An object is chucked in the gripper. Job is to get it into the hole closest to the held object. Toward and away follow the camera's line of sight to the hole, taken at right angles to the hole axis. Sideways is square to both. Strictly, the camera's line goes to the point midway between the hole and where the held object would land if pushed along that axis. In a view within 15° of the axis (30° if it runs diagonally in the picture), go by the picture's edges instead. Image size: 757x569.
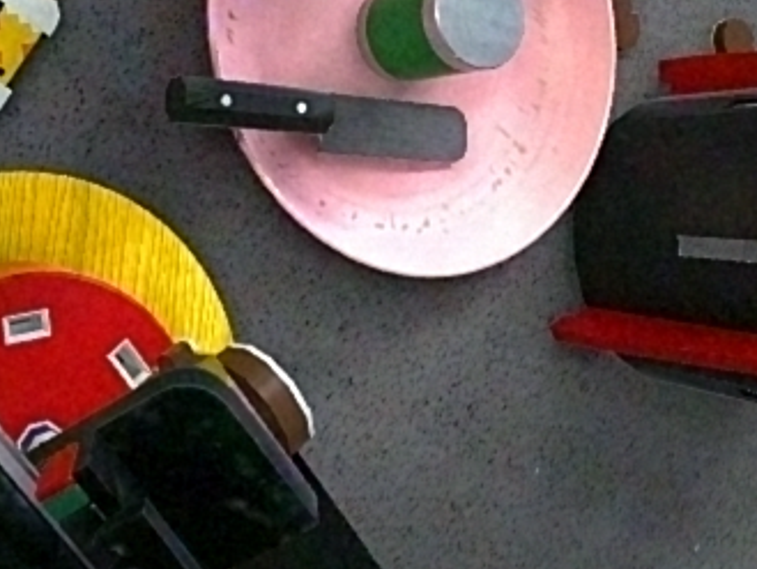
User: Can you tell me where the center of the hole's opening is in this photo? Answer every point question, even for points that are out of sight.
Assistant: [129, 364]

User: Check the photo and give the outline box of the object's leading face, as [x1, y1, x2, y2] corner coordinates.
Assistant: [149, 366, 167, 393]

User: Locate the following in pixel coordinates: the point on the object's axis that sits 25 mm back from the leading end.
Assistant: [197, 388]

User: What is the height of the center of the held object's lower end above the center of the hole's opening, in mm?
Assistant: 24.8

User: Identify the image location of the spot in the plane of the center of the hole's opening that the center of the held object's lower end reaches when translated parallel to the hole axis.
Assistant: [128, 362]

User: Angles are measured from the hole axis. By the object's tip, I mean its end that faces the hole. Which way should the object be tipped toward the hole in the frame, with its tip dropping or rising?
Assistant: rising

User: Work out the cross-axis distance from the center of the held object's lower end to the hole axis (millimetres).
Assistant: 0.7
